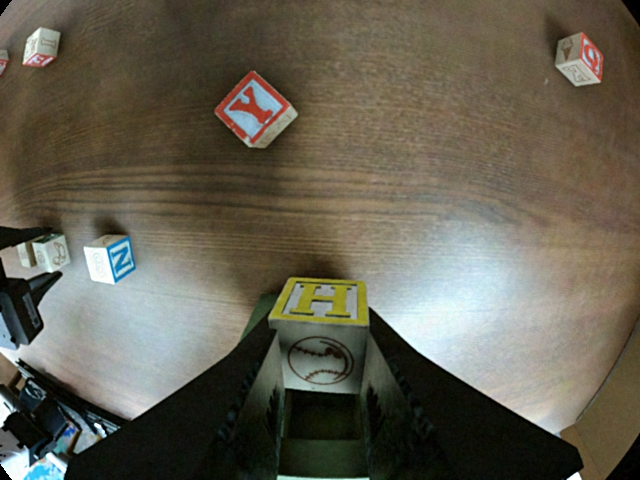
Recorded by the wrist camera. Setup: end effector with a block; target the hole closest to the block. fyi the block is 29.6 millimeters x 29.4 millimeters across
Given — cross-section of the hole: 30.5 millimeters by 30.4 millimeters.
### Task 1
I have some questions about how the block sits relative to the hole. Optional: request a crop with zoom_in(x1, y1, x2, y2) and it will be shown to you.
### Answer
zoom_in(230, 260, 440, 470)
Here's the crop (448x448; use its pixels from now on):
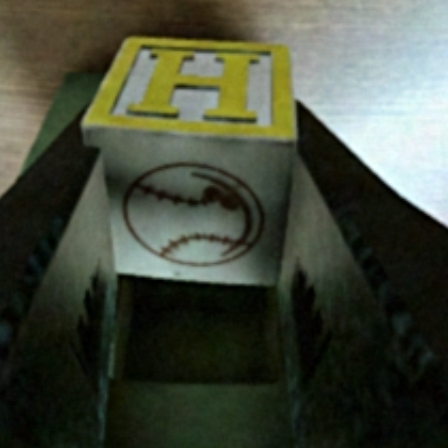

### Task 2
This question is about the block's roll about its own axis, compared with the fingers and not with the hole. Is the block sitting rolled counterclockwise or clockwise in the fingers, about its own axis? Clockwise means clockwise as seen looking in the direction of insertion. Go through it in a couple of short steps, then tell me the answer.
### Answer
Across its leading end, its midline runs from x=118, y=214 to x=280, y=226
Square in the fingers, that would run from x=116, y=221 to x=279, y=219
So it's rolled about 8° clockwise
=> Clockwise

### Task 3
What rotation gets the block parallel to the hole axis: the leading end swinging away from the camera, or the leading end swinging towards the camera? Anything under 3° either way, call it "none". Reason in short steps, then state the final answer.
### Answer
If it were straight, the block would be seen about 46° from end-on
It's seen about 46° from end-on
Its tail end leans 46 - 46 = 0°
=> none

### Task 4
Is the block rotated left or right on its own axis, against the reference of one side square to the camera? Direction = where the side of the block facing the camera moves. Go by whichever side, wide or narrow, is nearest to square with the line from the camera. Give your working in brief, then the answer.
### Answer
Across its leading end, its midline runs from x=118, y=214 to x=280, y=226
Square to the camera, that would run from x=116, y=220 to x=279, y=220
So it's rolled about 6° left
=> Left

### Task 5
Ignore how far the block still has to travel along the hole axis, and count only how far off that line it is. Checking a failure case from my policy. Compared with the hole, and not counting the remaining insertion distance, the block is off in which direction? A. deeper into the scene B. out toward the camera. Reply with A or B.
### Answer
A

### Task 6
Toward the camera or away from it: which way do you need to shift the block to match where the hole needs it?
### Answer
Toward

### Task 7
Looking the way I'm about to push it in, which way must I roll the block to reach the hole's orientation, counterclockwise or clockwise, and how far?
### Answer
Counterclockwise, 5°.

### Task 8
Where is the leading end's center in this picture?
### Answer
x=198, y=222

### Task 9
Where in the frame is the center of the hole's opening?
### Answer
x=196, y=319

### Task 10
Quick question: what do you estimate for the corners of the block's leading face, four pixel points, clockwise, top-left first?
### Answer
x=134, y=167, x=279, y=176, x=279, y=287, x=98, y=271

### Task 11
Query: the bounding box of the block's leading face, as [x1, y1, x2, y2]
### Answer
[98, 167, 279, 287]

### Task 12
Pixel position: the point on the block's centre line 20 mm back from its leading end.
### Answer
x=198, y=134

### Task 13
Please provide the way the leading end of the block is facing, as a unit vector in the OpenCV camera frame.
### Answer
[0.00, 0.96, 0.30]

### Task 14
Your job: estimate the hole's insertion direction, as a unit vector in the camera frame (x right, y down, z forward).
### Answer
[0.00, 0.95, 0.31]

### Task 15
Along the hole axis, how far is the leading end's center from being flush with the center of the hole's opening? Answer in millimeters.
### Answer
20.0 mm

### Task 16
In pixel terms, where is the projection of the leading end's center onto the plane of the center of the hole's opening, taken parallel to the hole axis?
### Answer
x=197, y=289
